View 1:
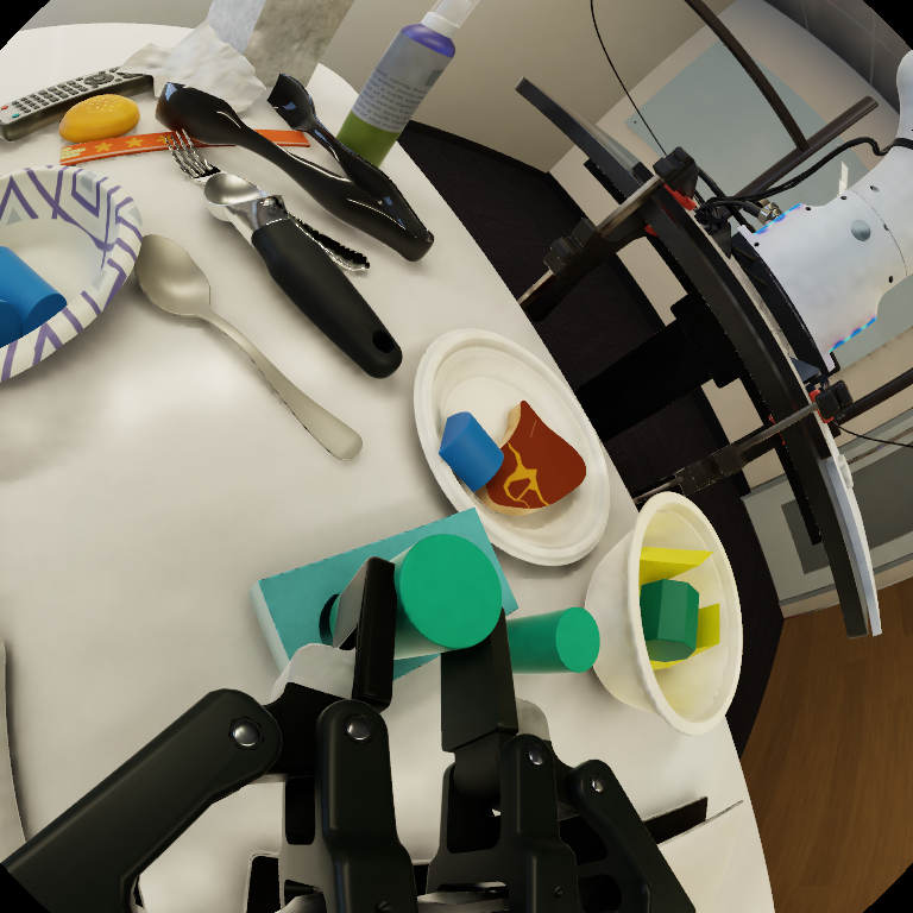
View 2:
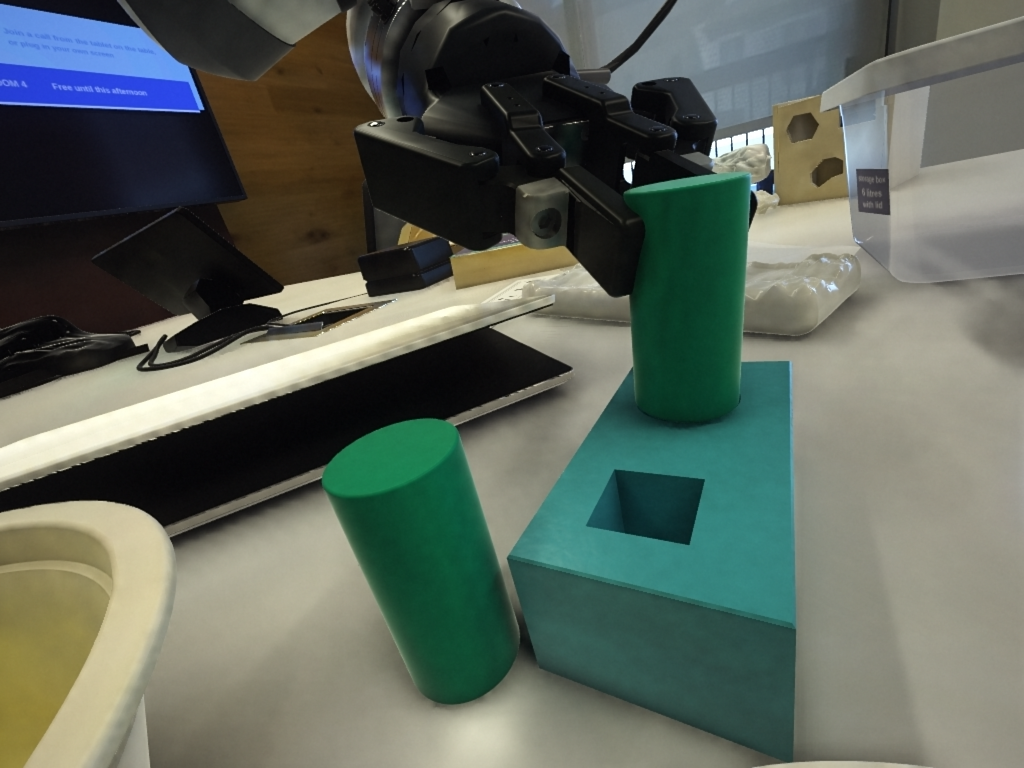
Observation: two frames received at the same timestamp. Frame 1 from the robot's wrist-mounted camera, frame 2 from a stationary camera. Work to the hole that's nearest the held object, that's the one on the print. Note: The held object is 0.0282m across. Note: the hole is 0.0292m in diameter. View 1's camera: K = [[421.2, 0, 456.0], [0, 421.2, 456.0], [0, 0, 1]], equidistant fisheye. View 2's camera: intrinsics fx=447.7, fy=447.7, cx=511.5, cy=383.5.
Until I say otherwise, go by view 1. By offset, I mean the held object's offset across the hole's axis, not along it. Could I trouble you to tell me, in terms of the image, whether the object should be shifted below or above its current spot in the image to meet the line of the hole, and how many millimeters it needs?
Below, 1 mm
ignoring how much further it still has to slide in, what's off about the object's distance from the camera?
it's too far
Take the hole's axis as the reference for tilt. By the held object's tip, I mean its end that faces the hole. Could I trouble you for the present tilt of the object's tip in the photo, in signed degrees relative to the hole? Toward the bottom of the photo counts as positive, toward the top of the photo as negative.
+4°
